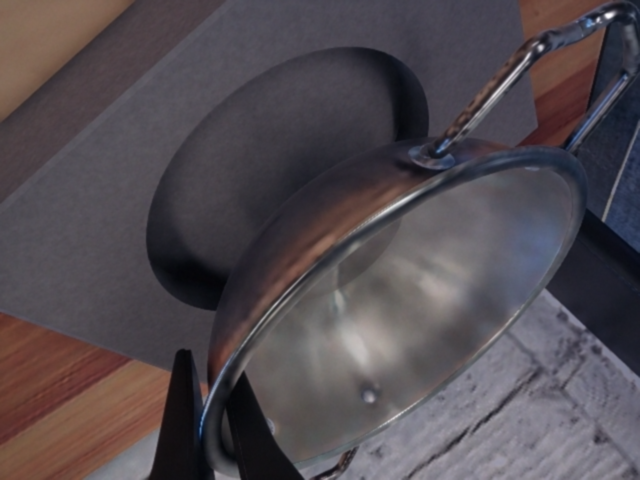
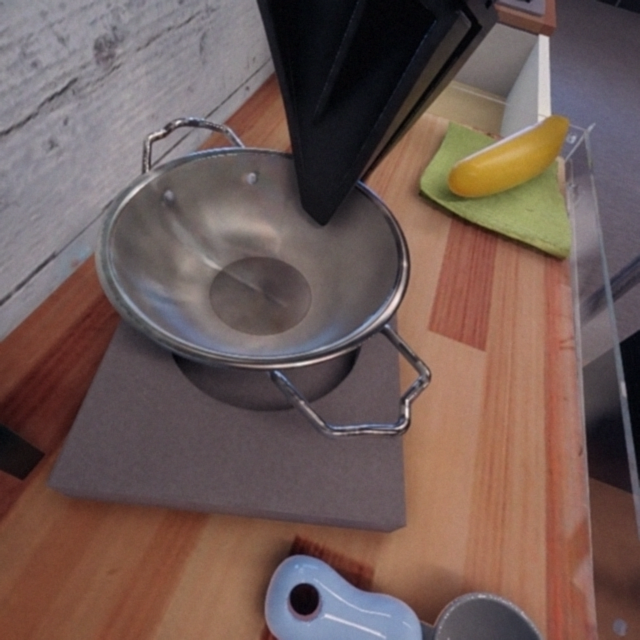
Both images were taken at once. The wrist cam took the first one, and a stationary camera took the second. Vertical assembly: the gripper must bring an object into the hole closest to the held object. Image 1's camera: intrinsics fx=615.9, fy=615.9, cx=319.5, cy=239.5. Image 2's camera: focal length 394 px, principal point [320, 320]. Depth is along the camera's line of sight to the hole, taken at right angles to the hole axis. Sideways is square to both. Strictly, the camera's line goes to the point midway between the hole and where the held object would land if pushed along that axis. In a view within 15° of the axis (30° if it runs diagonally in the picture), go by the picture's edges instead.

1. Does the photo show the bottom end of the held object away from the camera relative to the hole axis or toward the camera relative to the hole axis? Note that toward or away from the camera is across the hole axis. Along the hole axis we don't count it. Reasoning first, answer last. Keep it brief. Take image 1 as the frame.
Image 1: leading end at [338, 242], hole at [301, 196]
Image 2: leading end at [260, 294], hole at [268, 318]
Let g be the gap along the axis, d the offset away from image 1's camera, and s the offset to the right in image 1
s ≈ -0.5 mm
In image 1 it looks 14.1 mm out along the axis: 0.8 g + 0.6 d = 14.1
In image 2 it looks -3.8 mm across the axis (right is positive): -0.99 d - 0.1 s = -3.8
Solving: g = 14.7 mm, d = 3.9 mm
Answer: away

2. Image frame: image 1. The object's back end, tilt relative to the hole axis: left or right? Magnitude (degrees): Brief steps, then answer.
Leading end at [338, 242]
30 mm back along its center line: [414, 336]
If it were straight, that would be at [416, 334]
The difference has a component of 2.1 px left
At about 4.71 px/mm, that's 2.1 / 4.71 = 0.4 mm
Its back end leans asin(0.4 / 30) = 1° that way, so its leading end points right
Answer: left, 1 deg

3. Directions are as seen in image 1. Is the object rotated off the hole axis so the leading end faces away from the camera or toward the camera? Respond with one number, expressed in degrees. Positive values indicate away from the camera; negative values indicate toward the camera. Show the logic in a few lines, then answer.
If it were straight, the object would be seen about 58° from end-on
It's seen about 59° from end-on
Its back end leans 59 - 58 = 1° away from the camera, so its leading end points toward the camera
Answer: -1
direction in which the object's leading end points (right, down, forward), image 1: [-0.53, -0.66, 0.54]
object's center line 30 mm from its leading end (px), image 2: [263, 234]
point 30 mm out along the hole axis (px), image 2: [273, 270]
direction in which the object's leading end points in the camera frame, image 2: [-0.15, 0.58, 0.80]
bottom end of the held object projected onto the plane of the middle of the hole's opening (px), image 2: [259, 316]
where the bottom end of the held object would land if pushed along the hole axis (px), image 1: [305, 204]
